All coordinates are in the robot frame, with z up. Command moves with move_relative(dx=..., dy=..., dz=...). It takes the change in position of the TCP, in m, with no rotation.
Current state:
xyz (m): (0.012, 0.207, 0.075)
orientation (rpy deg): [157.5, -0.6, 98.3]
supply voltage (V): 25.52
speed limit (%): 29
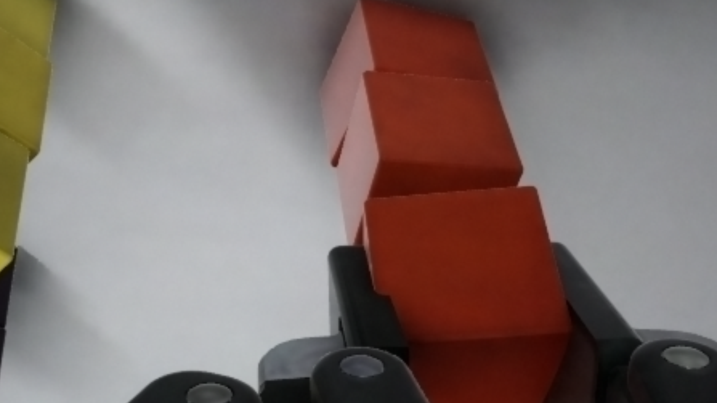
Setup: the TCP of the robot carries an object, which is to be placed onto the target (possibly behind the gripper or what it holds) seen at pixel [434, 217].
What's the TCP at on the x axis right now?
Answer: 0.012 m

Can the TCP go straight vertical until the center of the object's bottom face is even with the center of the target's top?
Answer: move_relative(dx=0.000, dy=0.000, dz=-0.018)

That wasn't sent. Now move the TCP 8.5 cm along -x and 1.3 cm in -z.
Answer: move_relative(dx=-0.085, dy=0.000, dz=-0.013)
